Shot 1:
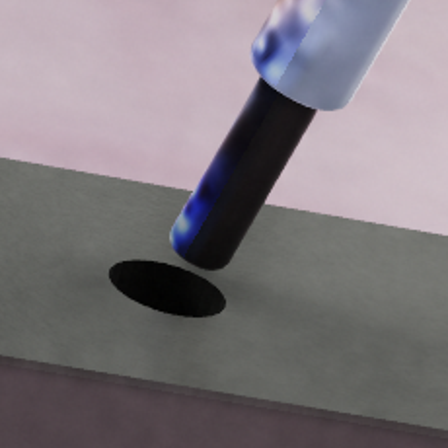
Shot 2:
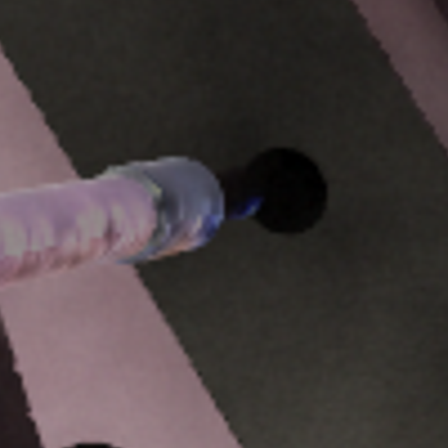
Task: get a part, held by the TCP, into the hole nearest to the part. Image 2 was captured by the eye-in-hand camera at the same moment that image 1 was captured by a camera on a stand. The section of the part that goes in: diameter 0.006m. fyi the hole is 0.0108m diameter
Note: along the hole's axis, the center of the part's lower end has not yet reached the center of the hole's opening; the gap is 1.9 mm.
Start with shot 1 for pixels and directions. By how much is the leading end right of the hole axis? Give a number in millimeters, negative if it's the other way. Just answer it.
1.5
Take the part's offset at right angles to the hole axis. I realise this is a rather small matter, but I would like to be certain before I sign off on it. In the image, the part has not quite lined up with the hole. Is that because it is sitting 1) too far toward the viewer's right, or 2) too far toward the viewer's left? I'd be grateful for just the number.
1
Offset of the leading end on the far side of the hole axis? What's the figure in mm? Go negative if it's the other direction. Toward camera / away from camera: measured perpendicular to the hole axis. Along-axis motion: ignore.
4.4
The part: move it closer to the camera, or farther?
Closer
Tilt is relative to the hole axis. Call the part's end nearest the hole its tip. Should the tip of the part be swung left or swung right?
It should be swung right.
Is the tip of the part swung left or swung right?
It's swung left.
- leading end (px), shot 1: (194, 256)
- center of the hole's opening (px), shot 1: (167, 288)
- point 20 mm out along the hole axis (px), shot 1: (227, 88)
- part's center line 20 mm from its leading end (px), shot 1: (299, 75)
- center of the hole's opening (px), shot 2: (284, 191)
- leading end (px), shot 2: (243, 190)
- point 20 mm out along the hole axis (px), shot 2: (236, 242)
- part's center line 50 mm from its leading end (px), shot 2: (71, 226)
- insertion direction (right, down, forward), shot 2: [0.33, -0.07, 0.94]
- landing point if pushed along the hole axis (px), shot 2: (247, 186)
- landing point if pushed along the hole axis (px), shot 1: (188, 274)
